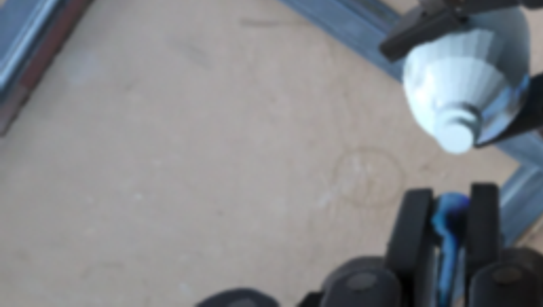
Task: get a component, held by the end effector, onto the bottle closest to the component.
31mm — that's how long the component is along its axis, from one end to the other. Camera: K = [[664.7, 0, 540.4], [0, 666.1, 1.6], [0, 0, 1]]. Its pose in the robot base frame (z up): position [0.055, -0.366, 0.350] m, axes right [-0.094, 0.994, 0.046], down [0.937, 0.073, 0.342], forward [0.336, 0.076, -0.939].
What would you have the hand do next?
Swing the component's back end 4° away from the camera, pivoting on its leading end. Shift the component 2 mm left and 9 mm towards the camera. Then push it straight on.

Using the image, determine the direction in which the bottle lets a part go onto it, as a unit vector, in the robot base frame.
[0.00, 0.00, -1.00]

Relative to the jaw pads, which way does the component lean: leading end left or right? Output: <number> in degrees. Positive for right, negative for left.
1

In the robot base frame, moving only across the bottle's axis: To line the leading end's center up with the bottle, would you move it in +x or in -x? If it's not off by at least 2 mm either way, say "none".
-x

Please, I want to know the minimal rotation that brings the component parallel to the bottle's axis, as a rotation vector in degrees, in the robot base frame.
[0, 4, 0]

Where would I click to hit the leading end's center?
(452, 216)

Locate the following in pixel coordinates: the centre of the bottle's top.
(456, 138)

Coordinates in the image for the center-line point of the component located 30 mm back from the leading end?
(441, 304)

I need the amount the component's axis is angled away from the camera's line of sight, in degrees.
34°

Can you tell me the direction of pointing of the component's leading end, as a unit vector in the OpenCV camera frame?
[-0.05, -0.27, 0.96]

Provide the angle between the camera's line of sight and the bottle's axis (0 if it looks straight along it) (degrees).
32°

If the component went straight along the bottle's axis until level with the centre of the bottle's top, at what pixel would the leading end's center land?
(458, 168)

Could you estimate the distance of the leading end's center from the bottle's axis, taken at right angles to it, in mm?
9 mm
